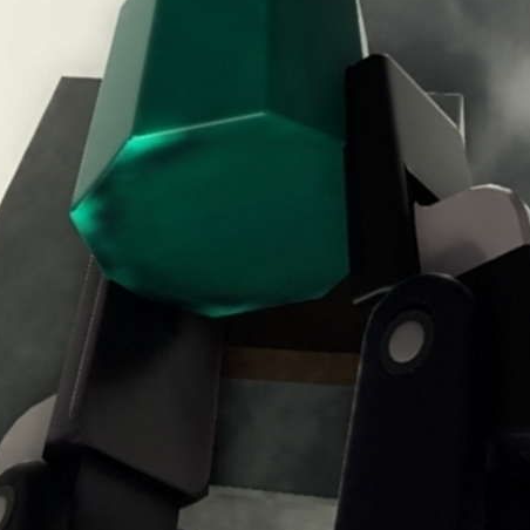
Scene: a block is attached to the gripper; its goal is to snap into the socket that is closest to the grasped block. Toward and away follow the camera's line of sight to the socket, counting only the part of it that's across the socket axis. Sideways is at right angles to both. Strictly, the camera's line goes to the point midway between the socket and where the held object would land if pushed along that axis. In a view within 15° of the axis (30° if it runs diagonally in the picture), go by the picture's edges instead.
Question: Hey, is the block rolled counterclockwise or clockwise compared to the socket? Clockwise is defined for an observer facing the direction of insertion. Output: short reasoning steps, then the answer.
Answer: Across its leading end, its midline runs from (212, 203) to (327, 184)
Matched to the socket, that would run from (214, 192) to (326, 195)
So it's rolled about 14° counterclockwise
Answer: Counterclockwise
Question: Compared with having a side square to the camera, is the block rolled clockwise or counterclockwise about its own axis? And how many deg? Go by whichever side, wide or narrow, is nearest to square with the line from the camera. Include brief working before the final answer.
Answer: Across its leading end, its midline runs from (212, 203) to (327, 184)
Square to the camera, that would run from (213, 216) to (324, 171)
So it's rolled about 16° clockwise
Answer: 16° clockwise
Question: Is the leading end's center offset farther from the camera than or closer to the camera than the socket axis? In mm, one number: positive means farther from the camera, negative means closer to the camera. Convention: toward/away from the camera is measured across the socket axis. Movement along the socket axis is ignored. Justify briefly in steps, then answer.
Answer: Leading end at (269, 194), socket at (287, 224)
Gap along the axis ≈ 13.8 mm
Pushed straight in, it lands at (285, 235)
Its miss has a component of 9.0 px closer to the camera
Scale that way ≈ 5.19 px/mm
Offset = 9.0 / 5.19 = 1.7 mm
Answer: -1.7
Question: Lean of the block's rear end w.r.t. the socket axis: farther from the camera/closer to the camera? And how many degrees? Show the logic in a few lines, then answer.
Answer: If it were straight, the block would be seen about 33° from end-on
It's seen about 40° from end-on
Its rear end leans 40 - 33 = 7° farther from the camera, so its leading end points closer to the camera
Answer: 7° farther
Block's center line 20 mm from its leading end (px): (239, 108)
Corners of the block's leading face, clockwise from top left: (219, 110), (322, 93), (334, 298), (203, 320)
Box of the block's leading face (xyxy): [203, 93, 334, 320]
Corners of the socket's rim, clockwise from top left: (210, 117), (415, 128), (387, 360), (140, 338)
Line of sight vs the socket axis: 30°
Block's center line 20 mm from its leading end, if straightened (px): (243, 121)
